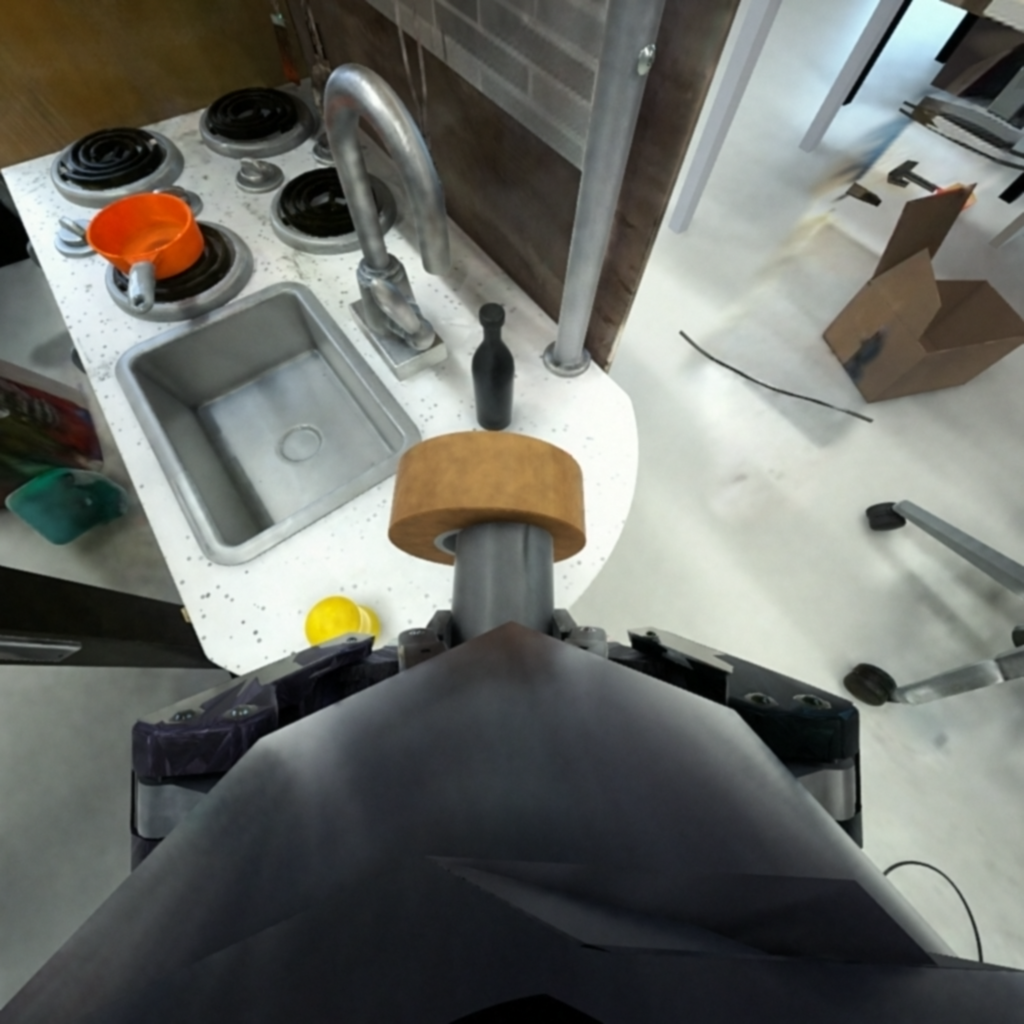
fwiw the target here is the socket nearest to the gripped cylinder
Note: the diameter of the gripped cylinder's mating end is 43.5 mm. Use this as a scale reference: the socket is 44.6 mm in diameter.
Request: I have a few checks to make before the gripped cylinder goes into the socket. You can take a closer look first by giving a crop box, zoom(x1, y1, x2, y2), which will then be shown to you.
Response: zoom(430, 440, 670, 680)
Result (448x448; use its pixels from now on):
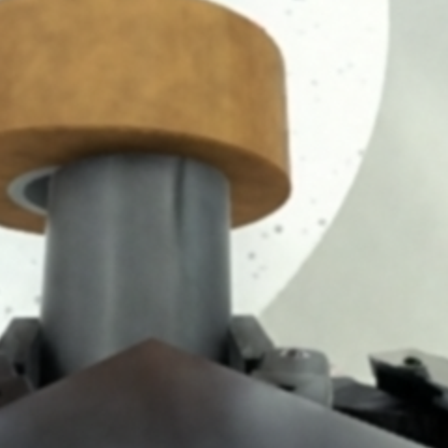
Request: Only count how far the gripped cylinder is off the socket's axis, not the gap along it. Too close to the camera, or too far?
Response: Too close.
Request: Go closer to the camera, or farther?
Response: Farther.
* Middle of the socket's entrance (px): [108, 197]
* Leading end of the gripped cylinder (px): [139, 183]
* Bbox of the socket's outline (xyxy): [23, 169, 192, 220]
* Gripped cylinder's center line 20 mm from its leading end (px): [137, 265]
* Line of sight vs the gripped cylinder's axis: 71°
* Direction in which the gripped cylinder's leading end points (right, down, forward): [0.01, -0.92, 0.38]
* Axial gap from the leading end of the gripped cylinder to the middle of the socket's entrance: 1.5 mm
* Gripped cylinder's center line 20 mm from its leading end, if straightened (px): [137, 265]
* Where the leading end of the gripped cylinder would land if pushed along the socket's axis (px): [139, 178]
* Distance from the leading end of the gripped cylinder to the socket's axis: 18.2 mm
